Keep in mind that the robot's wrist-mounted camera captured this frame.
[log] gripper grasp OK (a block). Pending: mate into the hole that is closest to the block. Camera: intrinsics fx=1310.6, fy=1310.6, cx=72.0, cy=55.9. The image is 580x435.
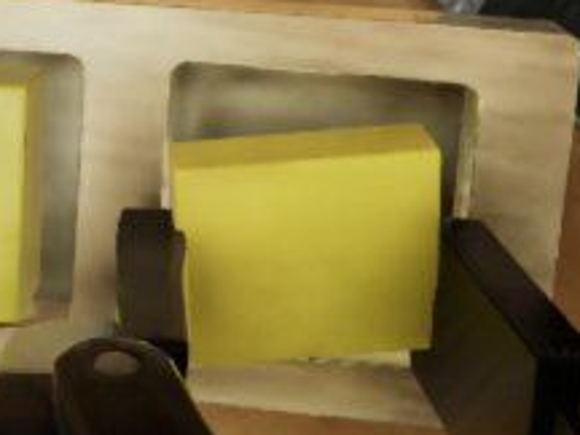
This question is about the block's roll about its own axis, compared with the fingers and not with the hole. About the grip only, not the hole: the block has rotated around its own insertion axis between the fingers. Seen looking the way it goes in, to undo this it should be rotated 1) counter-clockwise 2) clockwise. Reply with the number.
2

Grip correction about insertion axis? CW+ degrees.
+6.9°

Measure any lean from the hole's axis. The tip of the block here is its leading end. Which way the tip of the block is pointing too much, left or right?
It points too much to the left.

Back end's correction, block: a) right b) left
b

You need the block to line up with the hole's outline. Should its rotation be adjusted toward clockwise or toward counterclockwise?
It should be adjusted toward clockwise.

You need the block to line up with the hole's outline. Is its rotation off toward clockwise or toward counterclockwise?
It's off toward counterclockwise.

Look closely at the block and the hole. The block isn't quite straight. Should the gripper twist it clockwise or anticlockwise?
clockwise

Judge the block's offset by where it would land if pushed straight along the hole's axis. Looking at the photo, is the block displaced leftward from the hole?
Yes

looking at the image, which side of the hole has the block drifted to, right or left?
left

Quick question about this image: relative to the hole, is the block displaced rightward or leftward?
It's displaced leftward.

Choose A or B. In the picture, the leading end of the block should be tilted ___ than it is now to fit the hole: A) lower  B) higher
A

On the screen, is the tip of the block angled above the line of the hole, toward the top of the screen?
Yes

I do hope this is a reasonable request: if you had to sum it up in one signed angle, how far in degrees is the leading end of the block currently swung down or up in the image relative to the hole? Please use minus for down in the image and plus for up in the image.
+7.7°
